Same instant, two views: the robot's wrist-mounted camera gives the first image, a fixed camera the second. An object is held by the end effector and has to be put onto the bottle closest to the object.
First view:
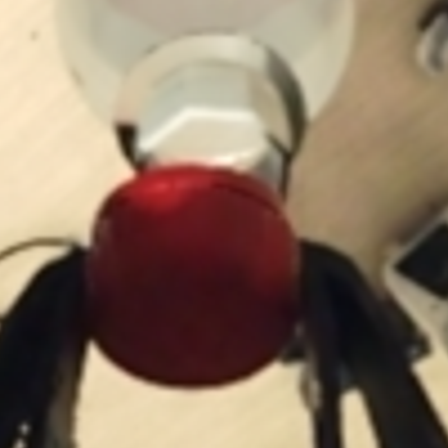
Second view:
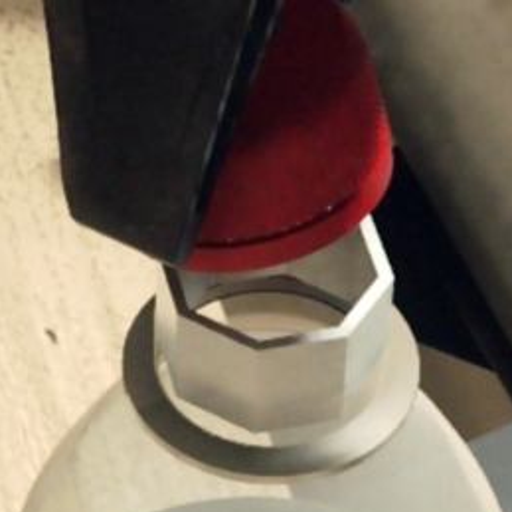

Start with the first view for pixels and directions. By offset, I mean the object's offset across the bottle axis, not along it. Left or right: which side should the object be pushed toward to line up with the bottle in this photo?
right
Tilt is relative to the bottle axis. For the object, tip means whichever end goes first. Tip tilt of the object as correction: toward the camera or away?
As correction, the tip should be tilted 13° away from the camera.
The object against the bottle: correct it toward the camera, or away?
toward the camera
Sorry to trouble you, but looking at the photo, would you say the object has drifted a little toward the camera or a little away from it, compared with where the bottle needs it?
away
